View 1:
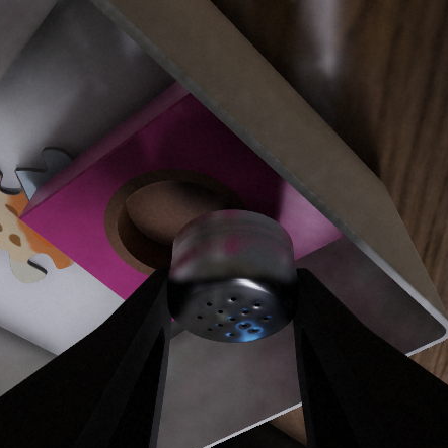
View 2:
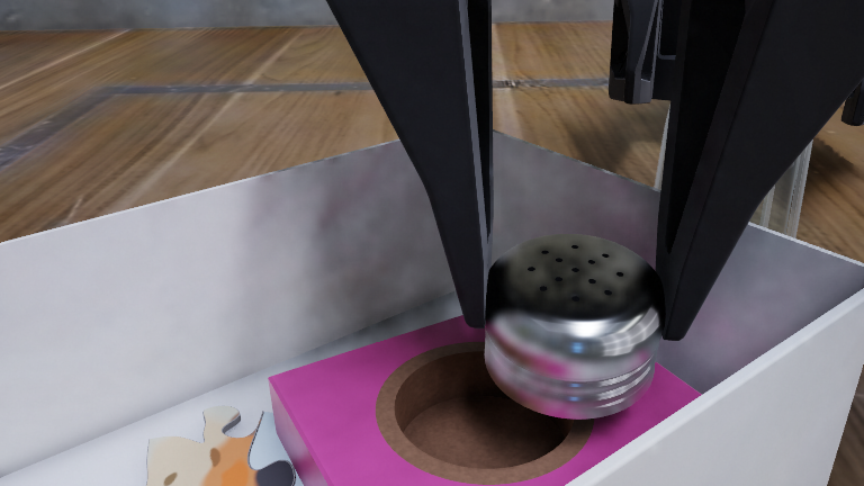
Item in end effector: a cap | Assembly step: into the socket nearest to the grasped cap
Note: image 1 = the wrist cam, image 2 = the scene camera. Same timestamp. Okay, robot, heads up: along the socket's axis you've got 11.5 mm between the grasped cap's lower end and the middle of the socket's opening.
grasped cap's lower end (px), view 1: (232, 251)
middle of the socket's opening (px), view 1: (178, 231)
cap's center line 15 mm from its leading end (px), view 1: (232, 297)
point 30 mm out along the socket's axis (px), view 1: (166, 309)
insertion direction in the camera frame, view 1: [0.02, -0.58, 0.81]
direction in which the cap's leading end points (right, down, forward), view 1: [0.02, -0.68, 0.73]
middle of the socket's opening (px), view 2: (483, 403)
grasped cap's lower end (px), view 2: (568, 356)
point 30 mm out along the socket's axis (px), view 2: (485, 277)
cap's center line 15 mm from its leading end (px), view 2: (573, 297)
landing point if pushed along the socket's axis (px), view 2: (564, 401)
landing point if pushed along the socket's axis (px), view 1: (232, 225)
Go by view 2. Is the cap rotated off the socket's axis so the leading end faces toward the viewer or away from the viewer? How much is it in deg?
7.6° away
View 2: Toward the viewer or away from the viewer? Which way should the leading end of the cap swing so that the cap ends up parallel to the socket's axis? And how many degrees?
7.6° toward
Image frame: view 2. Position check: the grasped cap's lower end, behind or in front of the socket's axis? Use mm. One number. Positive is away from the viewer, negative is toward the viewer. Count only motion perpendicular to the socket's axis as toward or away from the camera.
2.5
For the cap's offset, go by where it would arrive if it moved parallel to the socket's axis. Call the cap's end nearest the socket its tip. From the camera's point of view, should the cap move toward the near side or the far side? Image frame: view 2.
Toward the near side.
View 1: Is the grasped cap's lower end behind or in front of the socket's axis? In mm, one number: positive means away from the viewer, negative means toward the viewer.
-4.0
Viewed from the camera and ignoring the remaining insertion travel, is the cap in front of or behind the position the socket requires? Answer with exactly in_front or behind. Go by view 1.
in_front
